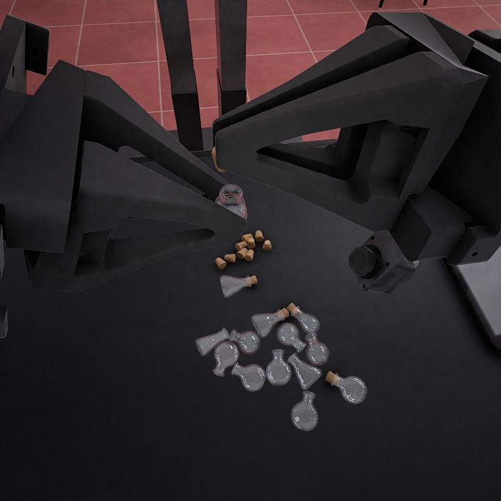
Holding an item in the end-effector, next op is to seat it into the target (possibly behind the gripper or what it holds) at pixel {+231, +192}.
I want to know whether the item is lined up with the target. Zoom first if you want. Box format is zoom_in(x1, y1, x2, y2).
zoom_in(180, 140, 280, 240)
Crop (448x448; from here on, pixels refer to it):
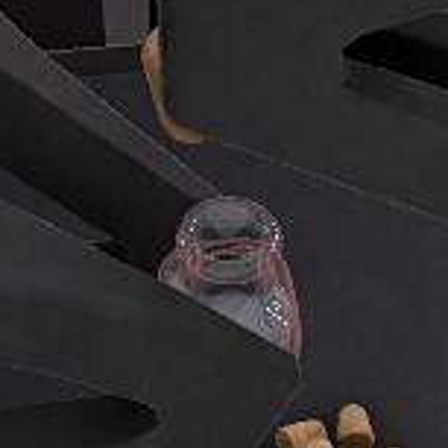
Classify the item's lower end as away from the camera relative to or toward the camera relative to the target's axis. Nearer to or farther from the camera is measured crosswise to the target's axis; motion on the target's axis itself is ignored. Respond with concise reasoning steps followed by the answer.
Leading end at [191, 126], target at [229, 232]
Gap along the axis ≈ 12.6 mm
Pushed straight in, it lands at [195, 217]
Its miss has a component of 15.9 px away from the camera
Scale that way ≈ 7.59 px/mm
Offset = 15.9 / 7.59 = 2.1 mm
Answer: Away
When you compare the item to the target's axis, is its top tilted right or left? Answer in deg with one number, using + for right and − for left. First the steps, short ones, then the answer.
Leading end at [191, 126]
10 mm back along its center line: [187, 42]
If it were straight, that would be at [187, 42]
The difference has a component of 0.1 px left
At about 11.43 px/mm, that's 0.1 / 11.43 = 0.0 mm
Its top leans asin(0.0 / 10) = 0° that way
Answer: 0
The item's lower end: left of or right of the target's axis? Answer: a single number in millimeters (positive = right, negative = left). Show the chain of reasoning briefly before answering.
Leading end at [191, 126], target at [229, 232]
Gap along the axis ≈ 12.6 mm
Pushed straight in, it lands at [195, 217]
Its miss has a component of 33.3 px left
Scale that way ≈ 10.06 px/mm
Offset = 33.3 / 10.06 = 3.3 mm
Answer: -3.3
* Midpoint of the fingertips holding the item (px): [154, 20]
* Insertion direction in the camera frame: [-0.03, 0.53, 0.85]
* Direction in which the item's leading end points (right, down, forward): [-0.03, 0.53, 0.85]
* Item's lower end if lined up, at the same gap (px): [227, 141]
